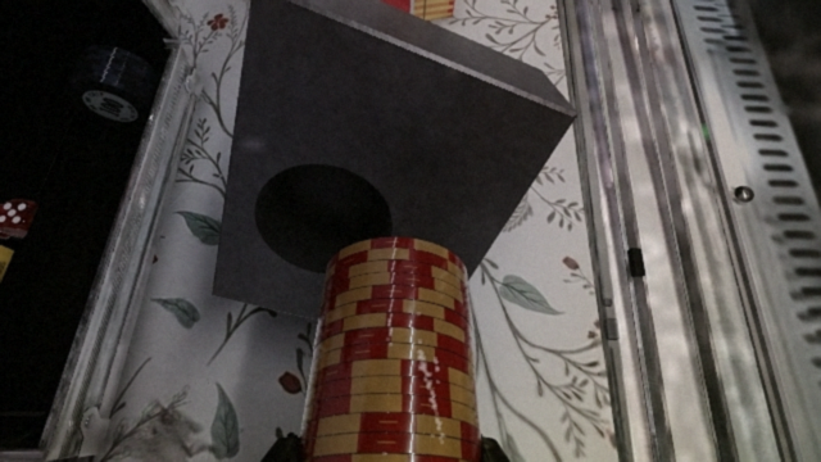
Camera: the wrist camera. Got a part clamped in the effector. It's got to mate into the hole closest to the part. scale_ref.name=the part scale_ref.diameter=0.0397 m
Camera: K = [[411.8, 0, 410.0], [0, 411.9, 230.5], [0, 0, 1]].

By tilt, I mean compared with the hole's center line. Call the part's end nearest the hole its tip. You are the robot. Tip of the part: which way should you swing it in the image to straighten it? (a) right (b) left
a
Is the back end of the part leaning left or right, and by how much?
Right, 2°
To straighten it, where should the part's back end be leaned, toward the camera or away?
It should be leaned toward the camera.
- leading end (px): (397, 277)
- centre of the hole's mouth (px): (324, 224)
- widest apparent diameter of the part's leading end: 140 px
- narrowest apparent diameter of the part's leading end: 73 px
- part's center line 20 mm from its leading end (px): (394, 346)
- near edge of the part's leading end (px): (410, 237)
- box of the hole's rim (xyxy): [254, 163, 392, 273]
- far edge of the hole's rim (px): (320, 273)
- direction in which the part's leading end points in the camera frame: [0.01, -0.80, 0.60]
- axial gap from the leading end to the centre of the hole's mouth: 25.0 mm
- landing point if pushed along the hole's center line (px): (398, 225)
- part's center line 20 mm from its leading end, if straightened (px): (395, 335)
